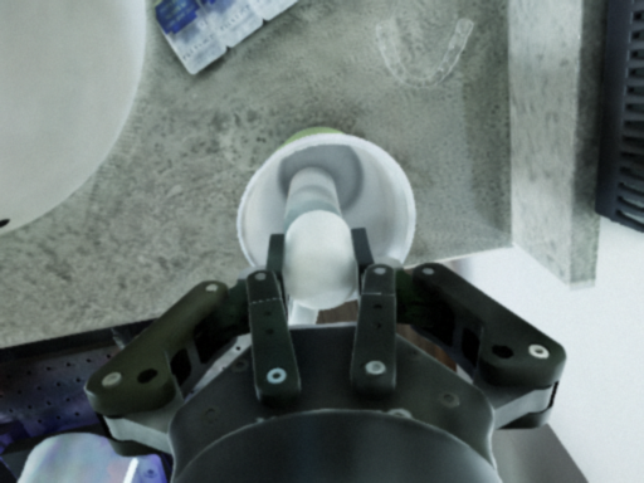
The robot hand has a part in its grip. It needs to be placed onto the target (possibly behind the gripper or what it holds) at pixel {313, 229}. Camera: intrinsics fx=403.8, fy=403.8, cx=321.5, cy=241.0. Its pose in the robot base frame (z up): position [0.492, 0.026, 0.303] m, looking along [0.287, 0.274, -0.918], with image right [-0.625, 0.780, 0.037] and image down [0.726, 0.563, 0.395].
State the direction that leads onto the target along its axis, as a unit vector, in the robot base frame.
[0.00, 0.00, -1.00]
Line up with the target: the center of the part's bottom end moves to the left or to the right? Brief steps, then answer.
Leading end at (318, 240), target at (313, 229)
Gap along the axis ≈ 17.8 mm
Pushed straight on, it lands at (317, 228)
Its miss has a component of 3.7 px to the right
Scale that way ≈ 1.75 px/mm
Offset = 3.7 / 1.75 = 2.1 mm
=> Left
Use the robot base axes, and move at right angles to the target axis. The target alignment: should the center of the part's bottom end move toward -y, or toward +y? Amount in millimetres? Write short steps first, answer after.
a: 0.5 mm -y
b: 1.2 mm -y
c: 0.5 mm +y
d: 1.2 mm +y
Move to the right ≈ -2.1 mm, along [-0.67, 0.75, 0.00]
Move away from the viewer ≈ 0.5 mm, along [0.75, 0.67, 0.00]
y: -2.1 × 0.75 + 0.5 × 0.67 = -1.2 mm
=> b
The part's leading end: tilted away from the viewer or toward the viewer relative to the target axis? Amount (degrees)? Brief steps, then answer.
If it were straight, the part would be seen about 23° from end-on
It's seen about 26° from end-on
Its tail end leans 26 - 23 = 3° away from the viewer, so its leading end points toward the viewer
=> Toward, 3 degrees
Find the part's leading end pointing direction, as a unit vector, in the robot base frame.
[-0.04, -0.04, -1.00]
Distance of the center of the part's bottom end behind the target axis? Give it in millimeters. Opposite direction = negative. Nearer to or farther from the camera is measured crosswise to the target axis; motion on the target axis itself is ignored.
-0.5
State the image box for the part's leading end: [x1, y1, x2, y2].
[286, 210, 350, 268]
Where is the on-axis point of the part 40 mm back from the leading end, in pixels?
(321, 280)
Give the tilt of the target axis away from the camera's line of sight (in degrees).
22 degrees
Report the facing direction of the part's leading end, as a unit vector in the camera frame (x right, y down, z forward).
[-0.04, -0.45, 0.89]
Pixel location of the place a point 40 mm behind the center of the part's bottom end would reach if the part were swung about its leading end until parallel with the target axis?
(321, 275)
